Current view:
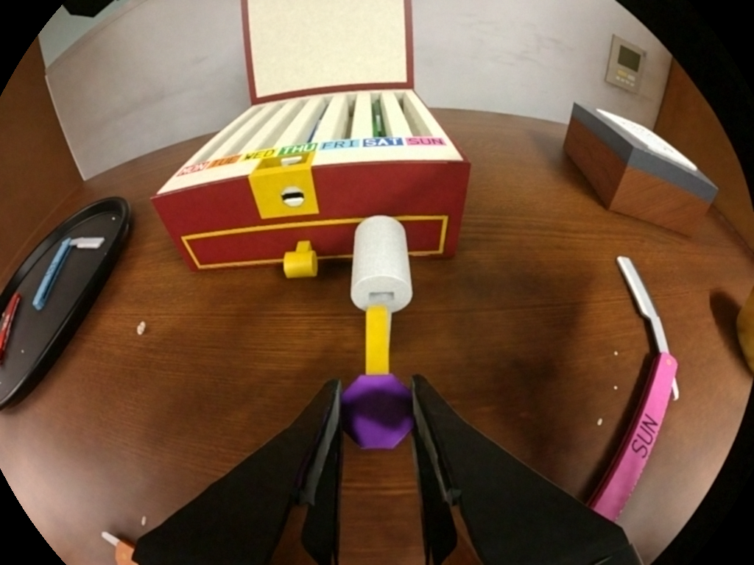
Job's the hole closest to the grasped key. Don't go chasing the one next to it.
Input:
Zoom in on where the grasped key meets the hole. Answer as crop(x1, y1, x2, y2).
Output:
crop(320, 280, 430, 390)
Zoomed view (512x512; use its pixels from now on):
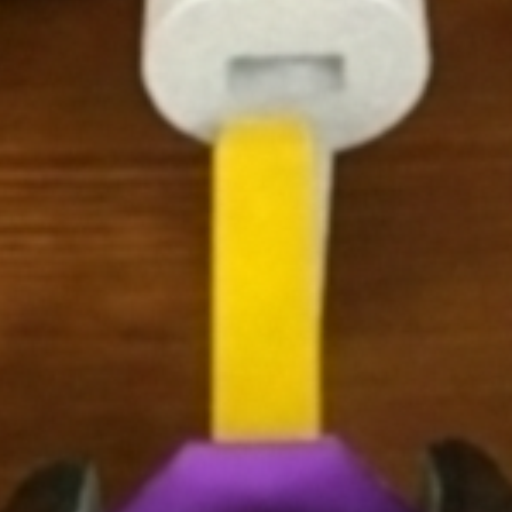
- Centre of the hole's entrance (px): (286, 74)
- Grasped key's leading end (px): (264, 120)
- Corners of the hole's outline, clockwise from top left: (224, 56), (346, 53), (345, 92), (227, 95)
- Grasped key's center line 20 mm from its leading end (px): (266, 353)
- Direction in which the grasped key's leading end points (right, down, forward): [-0.01, -0.88, 0.47]
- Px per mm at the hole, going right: 11.6
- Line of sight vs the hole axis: 51°
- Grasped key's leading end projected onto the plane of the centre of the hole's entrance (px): (264, 75)
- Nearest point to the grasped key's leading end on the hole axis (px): (287, 120)

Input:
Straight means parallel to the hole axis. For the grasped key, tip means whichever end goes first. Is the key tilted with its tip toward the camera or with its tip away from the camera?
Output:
It's tilted 13° with its tip toward the camera.

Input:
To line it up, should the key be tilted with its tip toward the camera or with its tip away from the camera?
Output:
Tilt it 13° with its tip away from the camera.

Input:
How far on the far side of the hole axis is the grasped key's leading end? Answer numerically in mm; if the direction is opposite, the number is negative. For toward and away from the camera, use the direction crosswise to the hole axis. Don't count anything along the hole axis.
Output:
0.0

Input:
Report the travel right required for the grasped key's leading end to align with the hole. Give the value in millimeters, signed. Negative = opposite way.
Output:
+1.9

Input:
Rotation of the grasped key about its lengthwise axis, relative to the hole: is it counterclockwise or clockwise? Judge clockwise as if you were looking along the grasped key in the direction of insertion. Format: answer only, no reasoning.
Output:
Counterclockwise

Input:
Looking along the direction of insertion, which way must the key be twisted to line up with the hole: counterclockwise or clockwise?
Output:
clockwise
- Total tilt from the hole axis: 13°
